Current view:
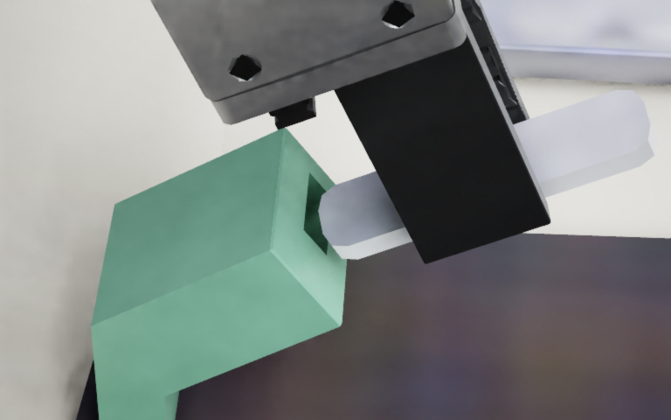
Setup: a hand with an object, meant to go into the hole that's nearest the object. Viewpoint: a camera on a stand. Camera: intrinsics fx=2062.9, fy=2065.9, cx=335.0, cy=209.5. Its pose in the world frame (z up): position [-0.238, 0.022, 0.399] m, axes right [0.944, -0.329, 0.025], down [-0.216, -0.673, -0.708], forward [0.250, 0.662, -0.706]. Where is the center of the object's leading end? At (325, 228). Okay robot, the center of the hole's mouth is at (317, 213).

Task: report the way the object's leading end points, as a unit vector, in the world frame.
[-0.89, 0.23, -0.39]

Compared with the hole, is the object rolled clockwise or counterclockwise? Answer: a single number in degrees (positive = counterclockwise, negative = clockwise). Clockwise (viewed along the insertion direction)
+19

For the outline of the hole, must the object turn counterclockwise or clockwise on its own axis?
Clockwise

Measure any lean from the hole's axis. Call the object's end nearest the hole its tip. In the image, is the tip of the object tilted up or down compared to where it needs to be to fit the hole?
up

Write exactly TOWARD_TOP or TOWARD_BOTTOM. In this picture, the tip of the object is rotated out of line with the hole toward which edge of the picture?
TOWARD_TOP

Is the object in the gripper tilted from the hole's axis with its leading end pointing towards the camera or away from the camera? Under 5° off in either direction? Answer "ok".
Towards

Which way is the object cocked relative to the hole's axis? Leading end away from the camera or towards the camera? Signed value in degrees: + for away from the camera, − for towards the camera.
-13

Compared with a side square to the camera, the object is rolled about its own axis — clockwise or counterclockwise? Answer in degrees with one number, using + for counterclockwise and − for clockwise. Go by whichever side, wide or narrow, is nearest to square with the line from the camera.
-31

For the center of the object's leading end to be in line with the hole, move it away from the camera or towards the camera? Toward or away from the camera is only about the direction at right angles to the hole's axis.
Away

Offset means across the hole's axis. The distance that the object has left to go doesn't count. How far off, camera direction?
5.4 mm too close to the camera.

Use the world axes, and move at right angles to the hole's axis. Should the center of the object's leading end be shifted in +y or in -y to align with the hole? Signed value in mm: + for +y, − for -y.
+6.0

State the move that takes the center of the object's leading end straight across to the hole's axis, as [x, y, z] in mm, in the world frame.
[2.7, 6.0, -0.3]
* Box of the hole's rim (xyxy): [303, 172, 331, 255]
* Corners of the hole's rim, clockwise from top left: (309, 172), (331, 197), (326, 255), (303, 229)
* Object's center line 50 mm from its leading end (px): (539, 157)
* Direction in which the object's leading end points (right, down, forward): [-0.93, 0.31, 0.21]
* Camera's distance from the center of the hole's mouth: 46.3 cm
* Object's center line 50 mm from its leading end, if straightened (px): (522, 145)
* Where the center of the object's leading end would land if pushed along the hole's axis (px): (315, 233)
